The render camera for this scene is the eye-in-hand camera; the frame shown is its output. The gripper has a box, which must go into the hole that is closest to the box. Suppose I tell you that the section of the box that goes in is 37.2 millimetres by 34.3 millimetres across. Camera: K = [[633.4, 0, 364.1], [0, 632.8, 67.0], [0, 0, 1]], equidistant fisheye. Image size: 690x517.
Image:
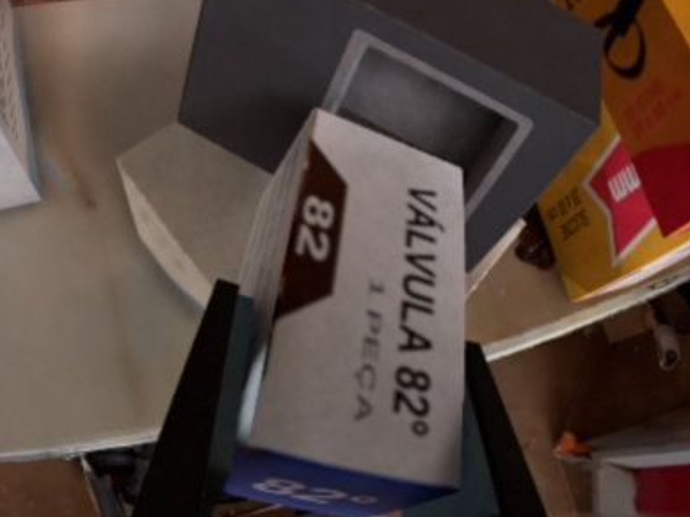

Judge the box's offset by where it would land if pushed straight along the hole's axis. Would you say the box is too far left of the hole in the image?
Yes

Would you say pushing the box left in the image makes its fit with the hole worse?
Yes

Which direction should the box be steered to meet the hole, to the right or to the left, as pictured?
It should be steered to the right.

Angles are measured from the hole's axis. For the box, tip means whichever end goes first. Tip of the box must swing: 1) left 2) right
2

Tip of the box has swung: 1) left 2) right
1

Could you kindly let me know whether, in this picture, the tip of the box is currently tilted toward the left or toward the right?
The tip is tilted toward the left.

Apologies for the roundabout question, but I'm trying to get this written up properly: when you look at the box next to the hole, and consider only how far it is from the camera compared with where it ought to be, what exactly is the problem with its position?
It's too far from the camera

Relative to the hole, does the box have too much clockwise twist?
Yes.

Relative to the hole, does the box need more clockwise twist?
No.

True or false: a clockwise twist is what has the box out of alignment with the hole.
True
